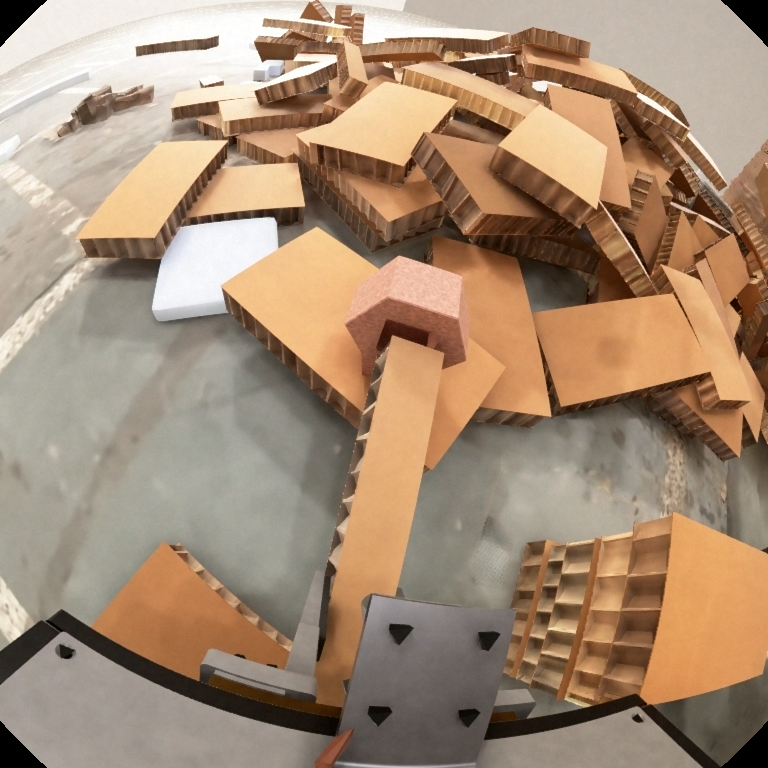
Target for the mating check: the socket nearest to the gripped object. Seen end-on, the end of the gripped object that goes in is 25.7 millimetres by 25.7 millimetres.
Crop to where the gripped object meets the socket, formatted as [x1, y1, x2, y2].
[330, 260, 610, 540]
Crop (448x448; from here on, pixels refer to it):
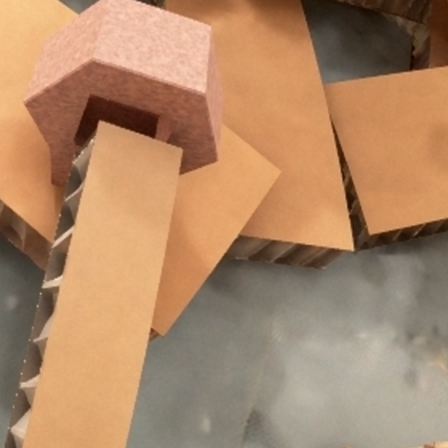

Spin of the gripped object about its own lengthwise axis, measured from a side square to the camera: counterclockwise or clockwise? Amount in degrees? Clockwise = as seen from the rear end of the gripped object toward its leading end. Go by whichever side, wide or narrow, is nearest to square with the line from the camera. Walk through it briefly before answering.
Across its leading end, its midline runs from (86,136) to (165,163)
Square to the camera, that would run from (85,141) to (168,159)
So it's rolled about 15° clockwise
Final answer: 15° clockwise

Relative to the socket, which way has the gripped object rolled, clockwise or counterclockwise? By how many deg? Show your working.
Across its leading end, its midline runs from (86,136) to (165,163)
Matched to the socket, that would run from (85,138) to (166,161)
So it's rolled about 6° clockwise
Final answer: 6° clockwise

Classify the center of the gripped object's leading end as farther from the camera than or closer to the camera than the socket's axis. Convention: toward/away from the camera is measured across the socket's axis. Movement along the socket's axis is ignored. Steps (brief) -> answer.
Leading end at (126,150), socket at (122,133)
Gap along the axis ≈ 4.1 mm
Pushed straight in, it lands at (128,139)
Its miss has a component of 5.1 px farther from the camera
Scale that way ≈ 1.94 px/mm
Offset = 5.1 / 1.94 = 2.6 mm
Final answer: Farther

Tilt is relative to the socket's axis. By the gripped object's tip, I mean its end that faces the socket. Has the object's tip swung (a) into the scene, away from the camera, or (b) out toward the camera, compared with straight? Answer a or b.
b

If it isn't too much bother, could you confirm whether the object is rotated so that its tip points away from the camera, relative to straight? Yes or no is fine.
No
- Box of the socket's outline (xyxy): [72, 93, 178, 167]
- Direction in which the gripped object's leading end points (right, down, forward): [0.21, -0.92, 0.32]
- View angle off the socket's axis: 53°
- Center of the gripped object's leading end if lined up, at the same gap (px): (120,143)
